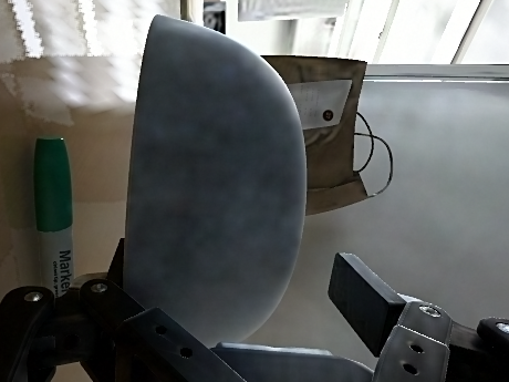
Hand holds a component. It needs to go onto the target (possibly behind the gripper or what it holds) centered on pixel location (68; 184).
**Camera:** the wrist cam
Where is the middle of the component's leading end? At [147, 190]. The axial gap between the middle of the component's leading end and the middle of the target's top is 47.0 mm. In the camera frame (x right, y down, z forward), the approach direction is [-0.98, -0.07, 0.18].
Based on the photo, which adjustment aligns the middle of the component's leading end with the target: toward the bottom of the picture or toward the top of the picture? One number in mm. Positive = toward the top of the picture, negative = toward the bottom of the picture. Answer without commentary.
0.1
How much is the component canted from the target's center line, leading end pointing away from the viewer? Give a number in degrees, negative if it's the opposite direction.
-9
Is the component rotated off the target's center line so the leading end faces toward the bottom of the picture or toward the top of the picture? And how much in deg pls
0°
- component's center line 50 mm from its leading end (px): [237, 197]
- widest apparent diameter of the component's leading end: 356 px
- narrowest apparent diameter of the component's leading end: 29 px
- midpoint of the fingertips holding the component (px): [229, 254]
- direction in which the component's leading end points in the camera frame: [-1.00, -0.08, 0.02]
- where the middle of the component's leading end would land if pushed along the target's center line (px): [68, 184]
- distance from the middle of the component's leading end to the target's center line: 0.1 mm
